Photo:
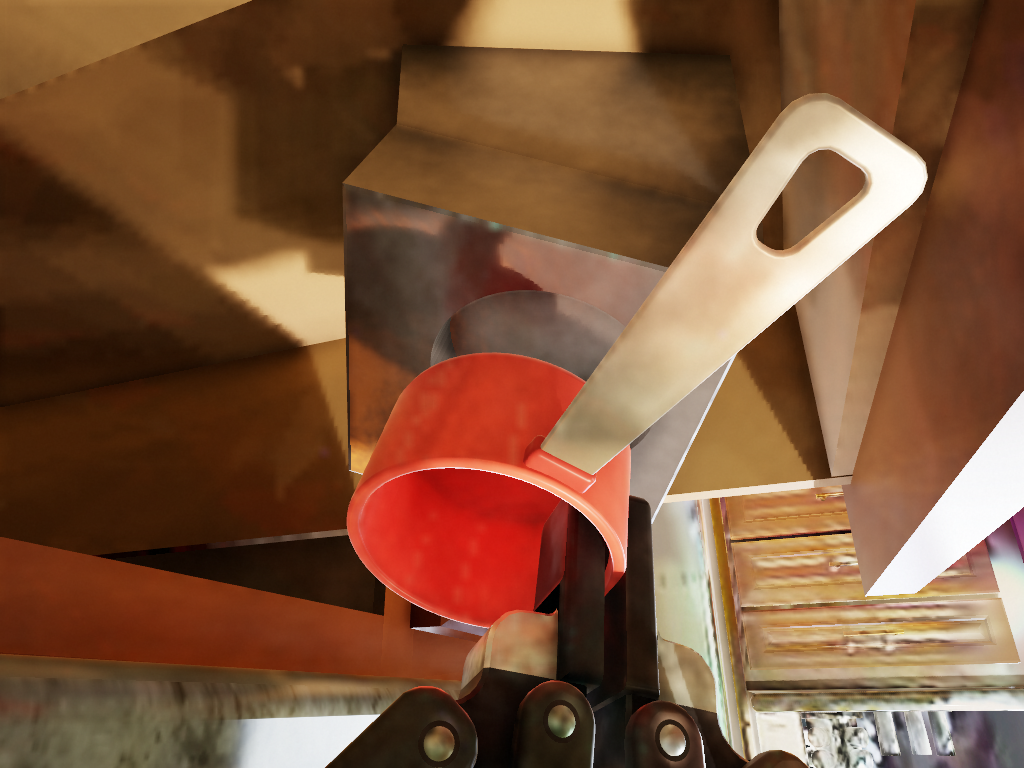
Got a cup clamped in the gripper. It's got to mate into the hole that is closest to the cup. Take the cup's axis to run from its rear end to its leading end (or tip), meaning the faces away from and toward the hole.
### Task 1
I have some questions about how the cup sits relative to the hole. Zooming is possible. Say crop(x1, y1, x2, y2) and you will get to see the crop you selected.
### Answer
crop(290, 110, 760, 580)
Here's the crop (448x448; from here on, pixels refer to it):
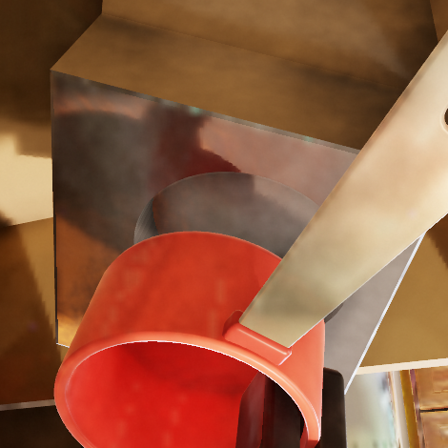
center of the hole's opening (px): (240, 265)
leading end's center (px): (211, 312)
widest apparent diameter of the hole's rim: 224 px
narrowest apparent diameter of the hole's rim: 163 px
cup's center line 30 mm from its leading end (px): (184, 421)
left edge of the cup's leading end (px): (106, 283)
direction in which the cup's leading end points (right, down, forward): [0.17, -0.66, 0.73]
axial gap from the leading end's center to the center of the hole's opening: 22.6 mm
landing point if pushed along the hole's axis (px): (231, 249)
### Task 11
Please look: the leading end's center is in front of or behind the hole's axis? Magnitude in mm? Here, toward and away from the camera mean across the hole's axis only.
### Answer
in front, 4.3 mm
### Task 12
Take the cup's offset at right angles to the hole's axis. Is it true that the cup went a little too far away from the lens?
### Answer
No
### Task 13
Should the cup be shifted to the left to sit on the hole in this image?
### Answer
No
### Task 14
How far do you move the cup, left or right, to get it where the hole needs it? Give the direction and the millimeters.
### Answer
3.2 mm right
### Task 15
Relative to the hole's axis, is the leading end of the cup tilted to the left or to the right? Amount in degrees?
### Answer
left, 3°
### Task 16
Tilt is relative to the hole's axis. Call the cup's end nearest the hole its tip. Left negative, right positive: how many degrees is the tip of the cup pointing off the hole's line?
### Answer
-3°
